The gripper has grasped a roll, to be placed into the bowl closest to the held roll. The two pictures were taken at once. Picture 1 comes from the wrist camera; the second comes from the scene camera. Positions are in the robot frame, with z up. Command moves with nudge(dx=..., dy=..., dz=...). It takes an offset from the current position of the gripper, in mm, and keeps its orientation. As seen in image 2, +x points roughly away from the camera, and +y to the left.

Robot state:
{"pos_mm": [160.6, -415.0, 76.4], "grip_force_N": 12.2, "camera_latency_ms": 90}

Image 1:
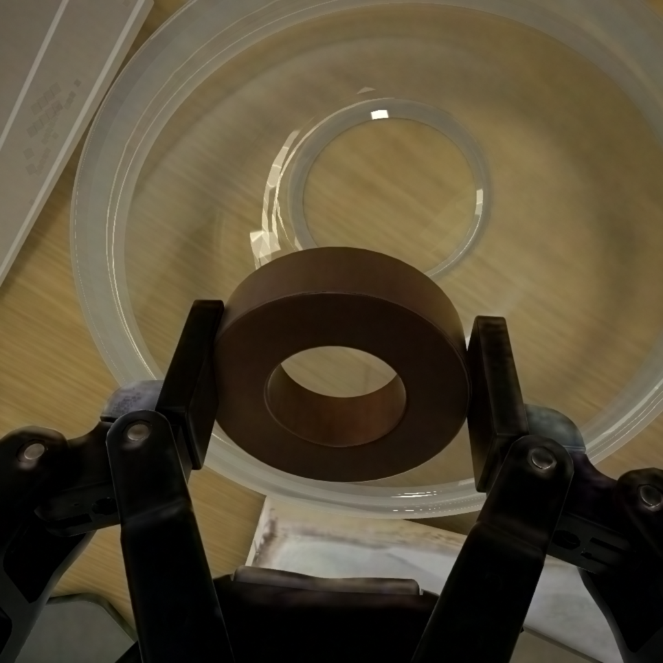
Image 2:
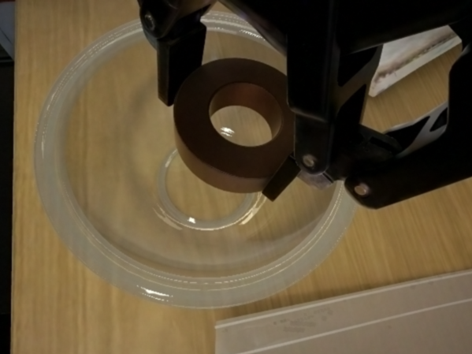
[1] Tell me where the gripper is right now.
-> [160.6, -415.0, 76.4]
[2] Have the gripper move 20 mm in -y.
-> nudge(dx=0.0, dy=-20.0, dz=0.0)
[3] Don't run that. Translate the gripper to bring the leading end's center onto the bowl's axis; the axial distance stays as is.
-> nudge(dx=4.1, dy=14.8, dz=0.0)
